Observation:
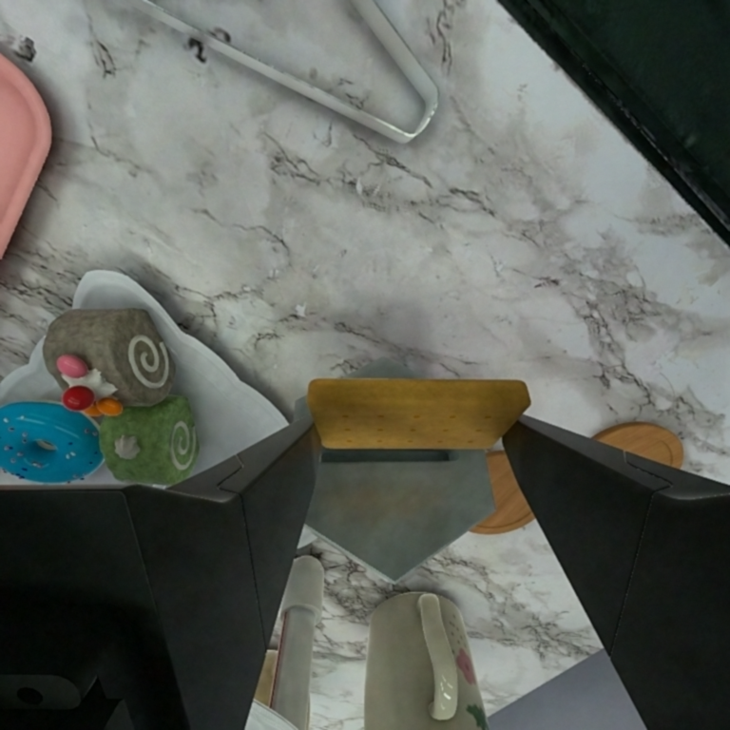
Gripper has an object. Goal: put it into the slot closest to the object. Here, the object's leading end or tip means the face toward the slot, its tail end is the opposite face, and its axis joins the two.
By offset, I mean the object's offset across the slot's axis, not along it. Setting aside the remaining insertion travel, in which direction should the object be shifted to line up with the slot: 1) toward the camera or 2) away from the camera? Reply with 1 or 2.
2

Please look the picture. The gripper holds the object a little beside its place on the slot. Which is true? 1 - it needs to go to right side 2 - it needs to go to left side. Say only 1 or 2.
2
